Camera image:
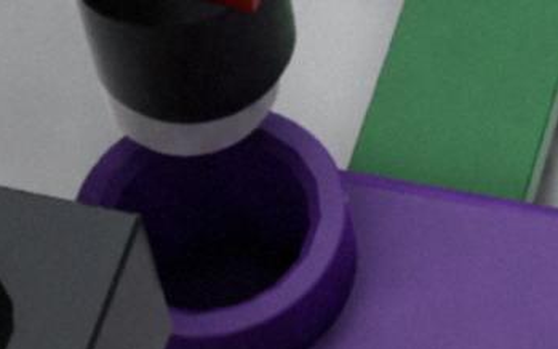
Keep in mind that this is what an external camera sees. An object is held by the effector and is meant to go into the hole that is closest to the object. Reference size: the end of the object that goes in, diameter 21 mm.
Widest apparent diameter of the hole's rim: 219 px
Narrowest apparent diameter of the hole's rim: 178 px
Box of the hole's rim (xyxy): [100, 126, 314, 311]
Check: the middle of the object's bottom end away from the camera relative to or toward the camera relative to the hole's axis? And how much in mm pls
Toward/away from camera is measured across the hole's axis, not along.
Away, 11.3 mm
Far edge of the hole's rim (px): (180, 131)
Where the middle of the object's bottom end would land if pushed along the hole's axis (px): (208, 137)
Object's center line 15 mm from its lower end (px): (175, 10)
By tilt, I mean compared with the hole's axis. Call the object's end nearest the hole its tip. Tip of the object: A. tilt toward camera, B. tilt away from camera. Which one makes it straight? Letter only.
B
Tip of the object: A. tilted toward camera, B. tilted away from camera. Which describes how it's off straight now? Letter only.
A
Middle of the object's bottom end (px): (195, 95)
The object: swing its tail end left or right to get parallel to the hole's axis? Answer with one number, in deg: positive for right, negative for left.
-3
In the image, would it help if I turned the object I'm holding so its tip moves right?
Yes
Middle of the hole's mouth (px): (207, 216)
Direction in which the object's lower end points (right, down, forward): [0.07, 0.54, 0.84]
